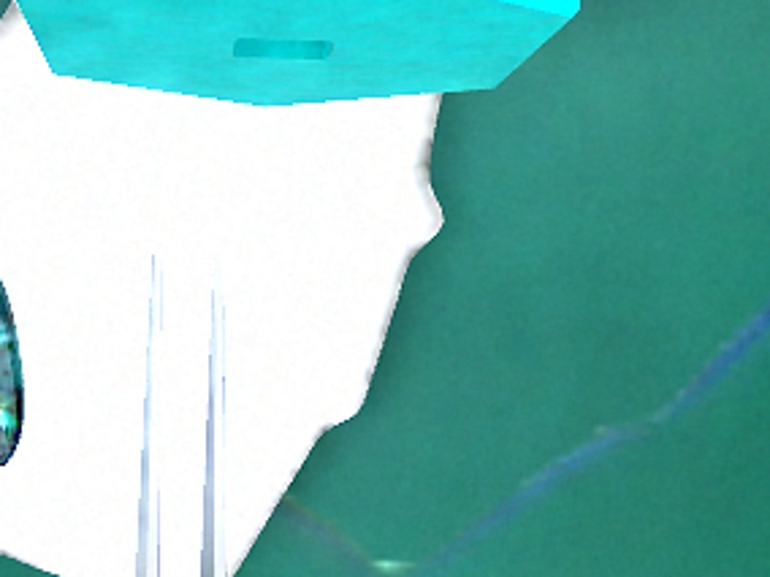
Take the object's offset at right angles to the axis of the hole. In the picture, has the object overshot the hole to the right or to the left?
It has overshot to the left.
